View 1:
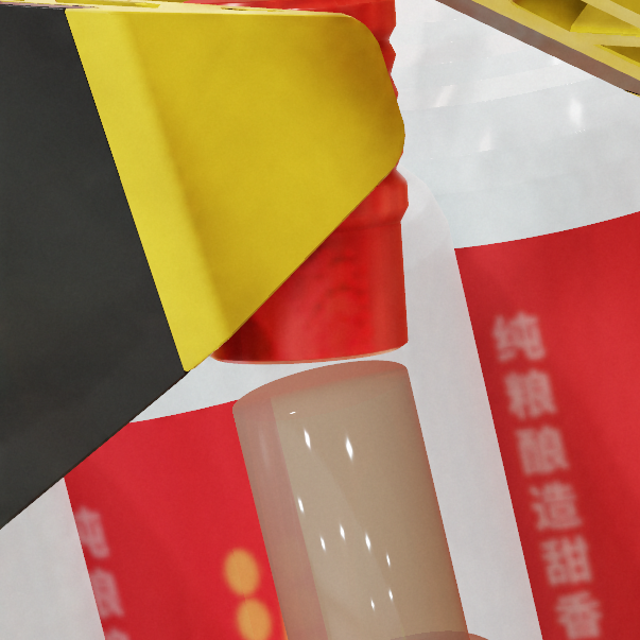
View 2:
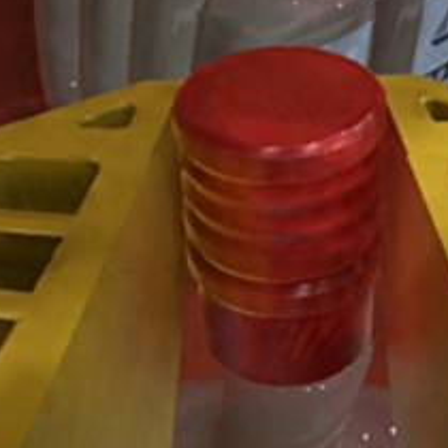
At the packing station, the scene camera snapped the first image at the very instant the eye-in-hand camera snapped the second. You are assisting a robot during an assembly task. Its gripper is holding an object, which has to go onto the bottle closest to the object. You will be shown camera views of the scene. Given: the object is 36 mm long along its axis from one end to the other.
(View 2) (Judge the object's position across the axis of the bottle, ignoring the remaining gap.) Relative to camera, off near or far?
Near
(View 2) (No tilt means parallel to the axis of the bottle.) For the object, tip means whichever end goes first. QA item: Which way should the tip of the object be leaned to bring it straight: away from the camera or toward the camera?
The tip should be leaned 8° away from the camera.
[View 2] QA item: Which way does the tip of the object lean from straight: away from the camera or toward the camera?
The tip leans 8° toward the camera.
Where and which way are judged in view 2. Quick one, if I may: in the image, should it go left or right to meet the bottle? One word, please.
right
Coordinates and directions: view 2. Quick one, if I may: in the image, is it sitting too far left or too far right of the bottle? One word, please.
left
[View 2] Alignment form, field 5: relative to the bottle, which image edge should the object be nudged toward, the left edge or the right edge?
Right edge
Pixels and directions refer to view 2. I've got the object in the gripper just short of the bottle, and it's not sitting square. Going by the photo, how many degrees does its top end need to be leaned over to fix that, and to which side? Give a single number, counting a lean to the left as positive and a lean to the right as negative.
-9°
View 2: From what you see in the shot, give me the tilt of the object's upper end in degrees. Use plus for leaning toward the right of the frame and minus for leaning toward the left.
-9°
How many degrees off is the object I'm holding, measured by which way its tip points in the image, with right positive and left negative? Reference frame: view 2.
9°
